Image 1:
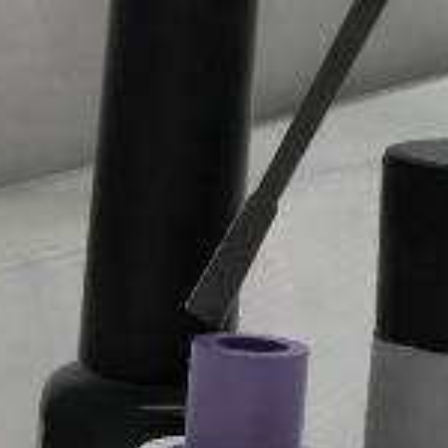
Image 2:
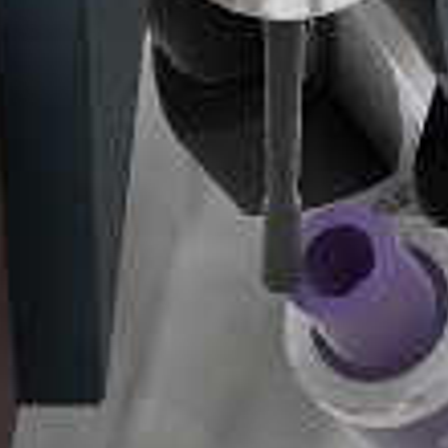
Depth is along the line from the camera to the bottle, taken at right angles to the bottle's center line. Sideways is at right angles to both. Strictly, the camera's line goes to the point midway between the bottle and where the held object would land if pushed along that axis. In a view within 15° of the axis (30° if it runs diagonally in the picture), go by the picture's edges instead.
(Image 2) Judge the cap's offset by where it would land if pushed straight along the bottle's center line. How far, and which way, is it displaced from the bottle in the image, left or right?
4.6 mm left
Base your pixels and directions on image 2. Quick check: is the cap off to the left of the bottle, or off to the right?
It's off to the left.
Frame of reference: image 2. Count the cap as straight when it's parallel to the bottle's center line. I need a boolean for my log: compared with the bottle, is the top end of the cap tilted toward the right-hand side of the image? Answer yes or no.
yes
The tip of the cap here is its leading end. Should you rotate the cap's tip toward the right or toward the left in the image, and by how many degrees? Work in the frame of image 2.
Toward the right, 20°
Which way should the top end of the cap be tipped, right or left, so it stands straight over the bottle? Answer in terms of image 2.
It should be tipped left.
